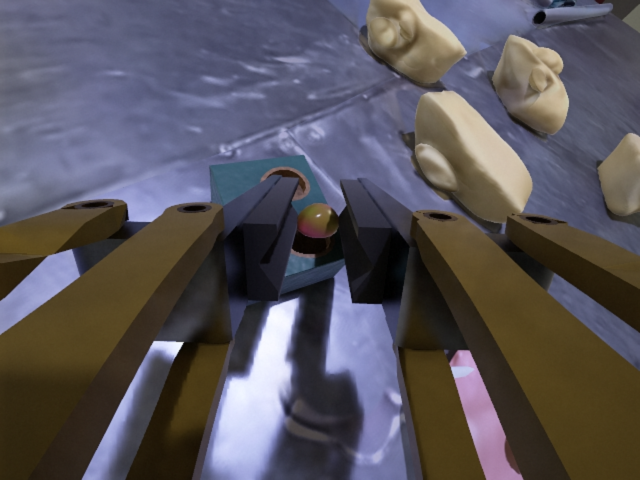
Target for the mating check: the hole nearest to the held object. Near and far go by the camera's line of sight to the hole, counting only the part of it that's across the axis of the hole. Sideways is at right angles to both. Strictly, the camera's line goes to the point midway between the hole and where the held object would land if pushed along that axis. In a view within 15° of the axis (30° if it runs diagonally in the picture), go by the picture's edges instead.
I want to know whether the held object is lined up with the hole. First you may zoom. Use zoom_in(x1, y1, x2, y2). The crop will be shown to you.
zoom_in(250, 170, 350, 270)
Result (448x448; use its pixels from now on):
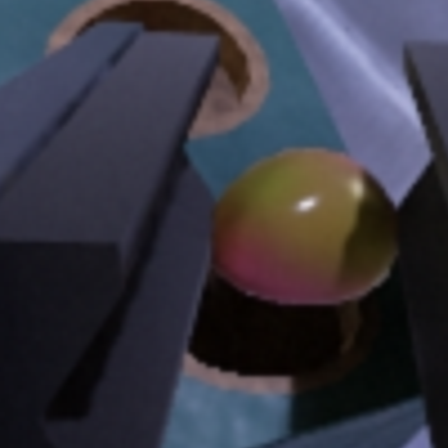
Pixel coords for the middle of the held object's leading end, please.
[297, 244]
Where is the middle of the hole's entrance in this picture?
[264, 305]
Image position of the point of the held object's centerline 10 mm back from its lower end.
[325, 192]
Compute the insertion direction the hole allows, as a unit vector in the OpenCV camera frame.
[-0.29, 0.45, 0.84]
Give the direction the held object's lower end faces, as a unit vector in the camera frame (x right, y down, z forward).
[-0.28, 0.46, 0.84]
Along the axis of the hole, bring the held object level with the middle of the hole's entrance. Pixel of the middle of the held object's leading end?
[274, 286]
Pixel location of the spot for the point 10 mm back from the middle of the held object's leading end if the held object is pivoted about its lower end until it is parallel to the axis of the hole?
[326, 192]
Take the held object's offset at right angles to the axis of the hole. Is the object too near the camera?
No
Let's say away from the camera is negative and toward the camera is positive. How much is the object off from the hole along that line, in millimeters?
-3 mm
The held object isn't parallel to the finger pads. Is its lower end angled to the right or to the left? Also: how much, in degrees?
15° left
